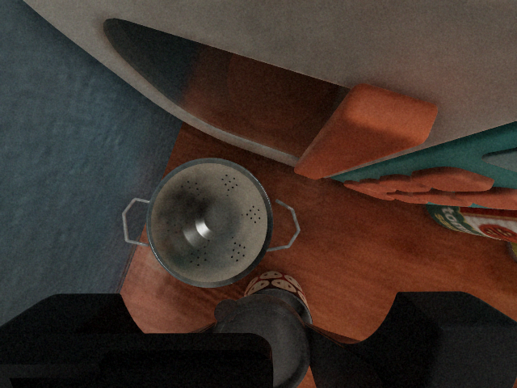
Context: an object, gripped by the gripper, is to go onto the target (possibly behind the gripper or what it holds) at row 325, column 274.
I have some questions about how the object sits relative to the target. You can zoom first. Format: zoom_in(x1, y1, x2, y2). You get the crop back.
zoom_in(180, 198, 370, 388)
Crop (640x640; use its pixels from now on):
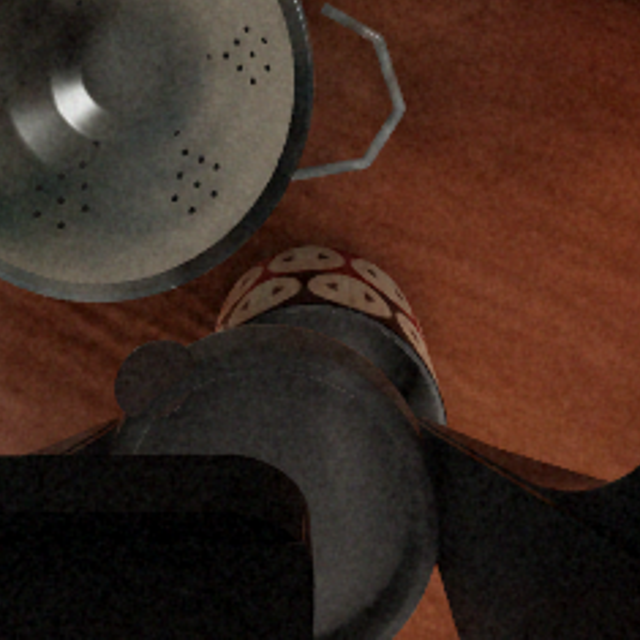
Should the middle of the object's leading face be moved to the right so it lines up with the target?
Yes
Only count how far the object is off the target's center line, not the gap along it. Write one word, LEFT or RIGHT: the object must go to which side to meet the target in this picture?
RIGHT
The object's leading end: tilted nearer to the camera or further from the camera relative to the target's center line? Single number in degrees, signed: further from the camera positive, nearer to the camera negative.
-0.7
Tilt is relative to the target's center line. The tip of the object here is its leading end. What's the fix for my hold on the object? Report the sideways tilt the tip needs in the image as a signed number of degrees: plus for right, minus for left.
4.2°
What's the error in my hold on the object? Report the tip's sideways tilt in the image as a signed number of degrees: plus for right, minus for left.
-4.2°
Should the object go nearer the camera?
No
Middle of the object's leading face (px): (268, 480)
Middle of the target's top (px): (318, 430)
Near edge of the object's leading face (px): (275, 321)
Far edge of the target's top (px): (313, 557)
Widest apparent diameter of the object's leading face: 321 px
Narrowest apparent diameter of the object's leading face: 312 px
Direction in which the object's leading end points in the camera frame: [0.02, -0.02, 1.00]
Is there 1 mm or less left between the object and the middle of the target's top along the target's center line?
No
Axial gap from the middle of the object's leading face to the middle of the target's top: 22.4 mm
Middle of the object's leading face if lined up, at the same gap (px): (319, 515)
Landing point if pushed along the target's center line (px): (275, 401)
